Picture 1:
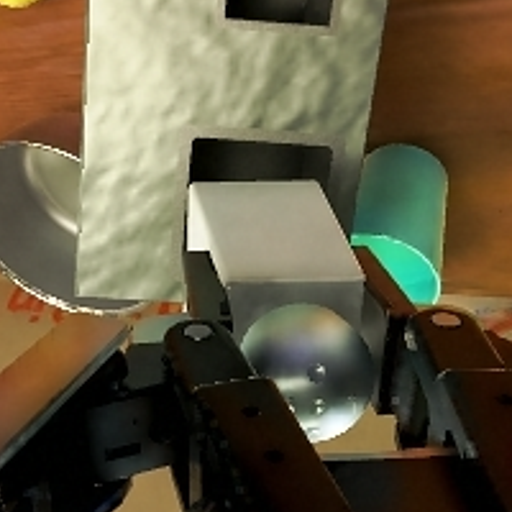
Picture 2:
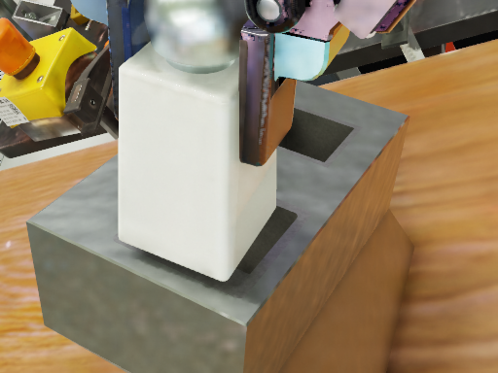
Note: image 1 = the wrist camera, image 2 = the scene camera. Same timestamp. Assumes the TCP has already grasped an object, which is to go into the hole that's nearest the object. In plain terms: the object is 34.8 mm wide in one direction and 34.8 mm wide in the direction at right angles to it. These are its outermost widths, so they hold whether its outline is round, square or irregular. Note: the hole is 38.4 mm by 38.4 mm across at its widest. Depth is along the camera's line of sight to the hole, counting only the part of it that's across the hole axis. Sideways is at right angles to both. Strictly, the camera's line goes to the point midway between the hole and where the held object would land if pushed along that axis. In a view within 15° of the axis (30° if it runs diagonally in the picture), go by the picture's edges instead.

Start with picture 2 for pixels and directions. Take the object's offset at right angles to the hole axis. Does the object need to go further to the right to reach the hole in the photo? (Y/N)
Y

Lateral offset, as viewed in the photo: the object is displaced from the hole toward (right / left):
Left

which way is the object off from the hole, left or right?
left

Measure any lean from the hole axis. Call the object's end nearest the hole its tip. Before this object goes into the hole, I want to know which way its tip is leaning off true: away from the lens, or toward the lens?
Away from the lens

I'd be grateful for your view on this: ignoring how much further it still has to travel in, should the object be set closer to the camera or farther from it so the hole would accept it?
farther

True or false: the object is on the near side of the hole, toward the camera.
True

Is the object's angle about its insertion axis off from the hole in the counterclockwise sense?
Yes.
